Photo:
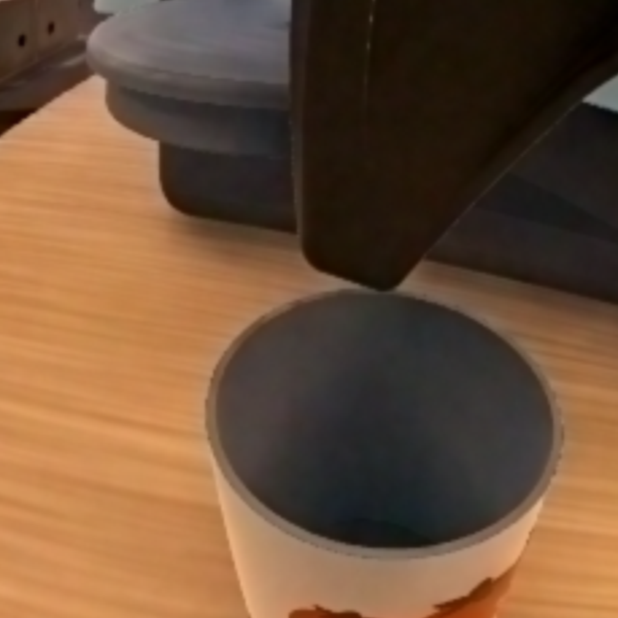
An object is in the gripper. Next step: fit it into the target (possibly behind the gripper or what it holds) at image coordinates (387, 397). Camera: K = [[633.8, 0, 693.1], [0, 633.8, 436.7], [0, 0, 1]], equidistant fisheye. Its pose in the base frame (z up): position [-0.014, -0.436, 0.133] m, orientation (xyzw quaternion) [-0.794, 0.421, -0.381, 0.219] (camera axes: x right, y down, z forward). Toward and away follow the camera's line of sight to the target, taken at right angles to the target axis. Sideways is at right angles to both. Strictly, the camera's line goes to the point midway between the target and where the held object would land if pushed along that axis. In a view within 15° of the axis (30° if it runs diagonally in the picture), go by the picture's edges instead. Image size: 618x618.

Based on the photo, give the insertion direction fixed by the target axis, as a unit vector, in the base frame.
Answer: [0.00, 0.00, -1.00]
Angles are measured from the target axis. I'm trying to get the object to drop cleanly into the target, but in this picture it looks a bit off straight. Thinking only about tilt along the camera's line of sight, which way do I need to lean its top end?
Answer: Toward the camera
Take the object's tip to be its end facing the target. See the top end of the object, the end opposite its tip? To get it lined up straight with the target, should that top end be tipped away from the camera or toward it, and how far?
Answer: Toward the camera, 2 degrees.
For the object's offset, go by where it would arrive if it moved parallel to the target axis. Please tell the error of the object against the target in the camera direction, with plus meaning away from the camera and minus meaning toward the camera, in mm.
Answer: +18.1 mm
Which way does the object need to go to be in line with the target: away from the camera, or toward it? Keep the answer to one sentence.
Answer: It needs to go toward the camera.
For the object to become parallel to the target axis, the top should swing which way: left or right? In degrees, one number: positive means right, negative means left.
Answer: -1
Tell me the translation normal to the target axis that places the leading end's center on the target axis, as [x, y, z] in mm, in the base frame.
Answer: [-0.1, -24.7, 0.0]
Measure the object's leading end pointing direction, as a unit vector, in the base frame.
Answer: [-0.03, -0.01, -1.00]
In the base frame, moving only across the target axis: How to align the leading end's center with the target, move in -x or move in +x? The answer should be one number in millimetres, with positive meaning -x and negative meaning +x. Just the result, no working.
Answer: 0.1
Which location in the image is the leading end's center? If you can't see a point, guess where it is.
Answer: x=284, y=89
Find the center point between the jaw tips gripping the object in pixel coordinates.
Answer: x=257, y=179
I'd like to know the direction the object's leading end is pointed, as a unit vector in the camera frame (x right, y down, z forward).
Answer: [-0.42, 0.69, 0.59]
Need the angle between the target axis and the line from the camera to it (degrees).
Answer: 46 degrees
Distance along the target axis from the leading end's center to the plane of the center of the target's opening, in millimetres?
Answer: 29.2 mm
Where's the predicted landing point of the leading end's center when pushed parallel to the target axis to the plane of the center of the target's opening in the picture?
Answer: x=266, y=299
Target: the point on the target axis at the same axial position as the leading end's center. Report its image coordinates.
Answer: x=431, y=171
